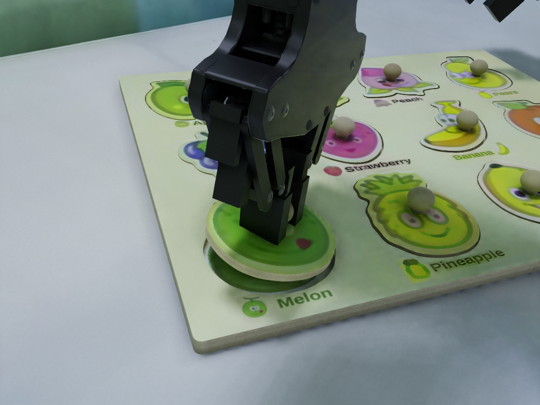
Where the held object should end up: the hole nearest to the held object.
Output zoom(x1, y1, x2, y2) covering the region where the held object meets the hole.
zoom(130, 100, 400, 370)
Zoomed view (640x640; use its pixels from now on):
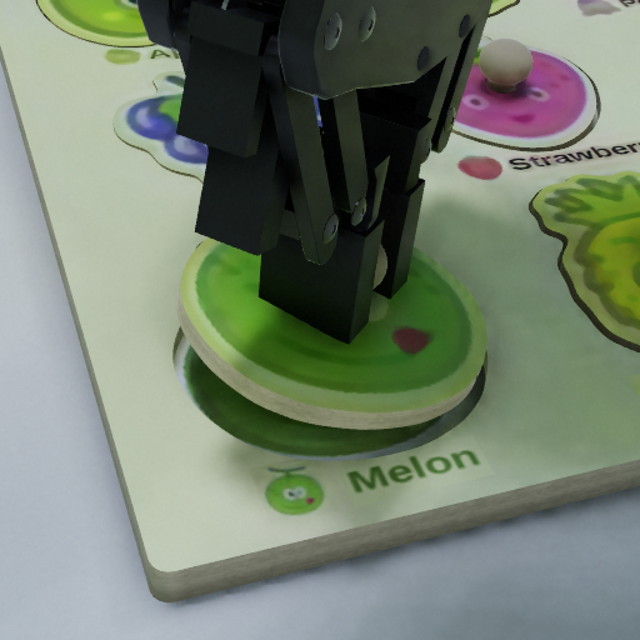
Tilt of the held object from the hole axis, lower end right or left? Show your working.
Lower end at [317, 297]
10 mm back along its center line: [331, 253]
If it were straight, that would be at [321, 252]
The difference has a component of 10.3 px right
At about 5.81 px/mm, that's 10.3 / 5.81 = 1.8 mm
Its upper end leans asin(1.8 / 10) = 10° that way, so its lower end points left
Answer: left
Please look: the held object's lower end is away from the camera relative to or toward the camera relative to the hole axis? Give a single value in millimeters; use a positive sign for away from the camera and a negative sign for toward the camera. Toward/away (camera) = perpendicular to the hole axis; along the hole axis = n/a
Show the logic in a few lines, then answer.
Lower end at [317, 297], hole at [318, 326]
Gap along the axis ≈ 6.6 mm
Pushed straight in, it lands at [315, 325]
Its miss has a component of 1.3 px away from the camera
Scale that way ≈ 3.65 px/mm
Offset = 1.3 / 3.65 = 0.4 mm
Answer: 0.4
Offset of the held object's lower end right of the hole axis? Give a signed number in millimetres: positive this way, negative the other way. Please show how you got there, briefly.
Lower end at [317, 297], hole at [318, 326]
Gap along the axis ≈ 6.6 mm
Pushed straight in, it lands at [315, 325]
Its miss has a component of 3.8 px left
Scale that way ≈ 5.55 px/mm
Offset = 3.8 / 5.55 = 0.7 mm
Answer: -0.7
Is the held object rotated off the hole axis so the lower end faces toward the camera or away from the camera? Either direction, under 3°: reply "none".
none
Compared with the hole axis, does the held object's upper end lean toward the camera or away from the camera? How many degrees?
away, 1°
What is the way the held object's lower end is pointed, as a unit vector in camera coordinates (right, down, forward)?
[-0.25, 0.78, 0.58]
